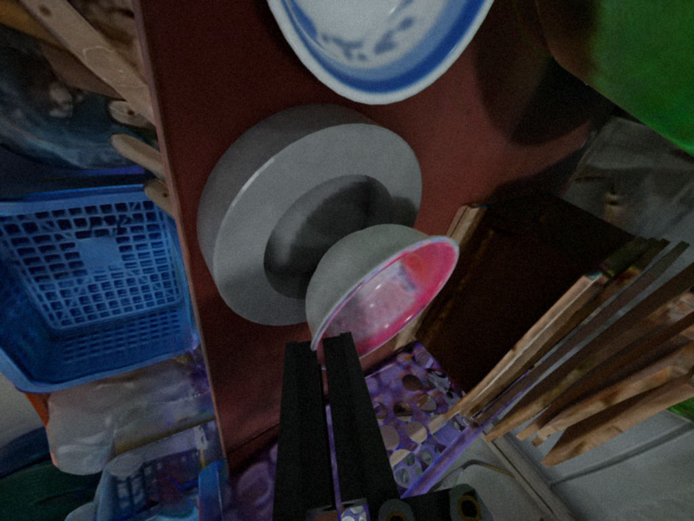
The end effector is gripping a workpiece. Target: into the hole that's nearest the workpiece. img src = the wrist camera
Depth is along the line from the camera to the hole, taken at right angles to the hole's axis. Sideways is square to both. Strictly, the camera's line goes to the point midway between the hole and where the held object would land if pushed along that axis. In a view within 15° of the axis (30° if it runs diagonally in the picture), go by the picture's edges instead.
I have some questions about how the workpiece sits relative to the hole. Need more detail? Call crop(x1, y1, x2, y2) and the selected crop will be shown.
crop(240, 150, 520, 430)
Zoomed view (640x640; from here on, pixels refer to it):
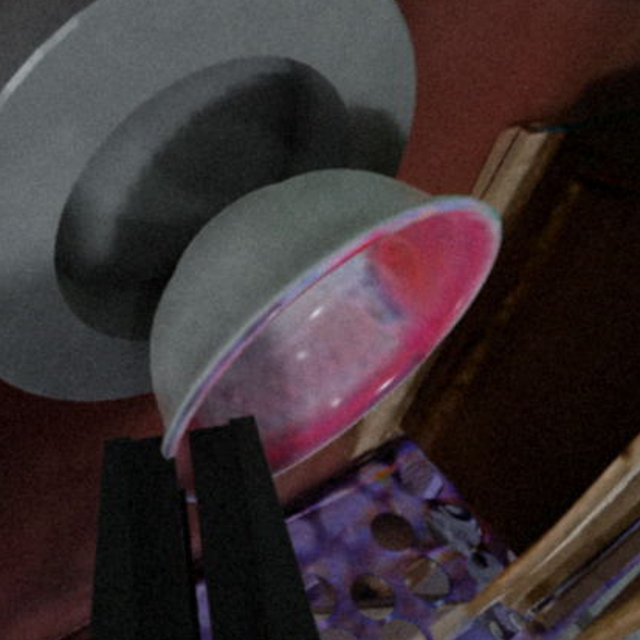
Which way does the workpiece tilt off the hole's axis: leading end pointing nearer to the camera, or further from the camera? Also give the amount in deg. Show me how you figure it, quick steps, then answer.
If it were straight, the workpiece would be seen about 55° from end-on
It's seen about 60° from end-on
Its tail end leans 60 - 55 = 5° further from the camera, so its leading end points nearer to the camera
So: 5° nearer
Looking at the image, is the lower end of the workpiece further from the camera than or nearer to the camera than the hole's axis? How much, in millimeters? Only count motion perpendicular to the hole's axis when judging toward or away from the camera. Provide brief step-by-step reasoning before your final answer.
Leading end at (248, 253), hole at (217, 215)
Gap along the axis ≈ 2.8 mm
Pushed straight in, it lands at (241, 246)
Its miss has a component of 39.3 px further from the camera
Scale that way ≈ 2.67 px/mm
Offset = 39.3 / 2.67 = 14.7 mm
So: 14.7 mm further
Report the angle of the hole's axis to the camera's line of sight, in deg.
51
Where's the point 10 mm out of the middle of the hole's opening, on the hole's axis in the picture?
(242, 242)
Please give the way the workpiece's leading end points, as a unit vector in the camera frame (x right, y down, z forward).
[-0.57, -0.65, 0.50]
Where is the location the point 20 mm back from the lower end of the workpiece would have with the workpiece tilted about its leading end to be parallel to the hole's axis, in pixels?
(299, 310)
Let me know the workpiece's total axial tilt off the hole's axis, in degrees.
5
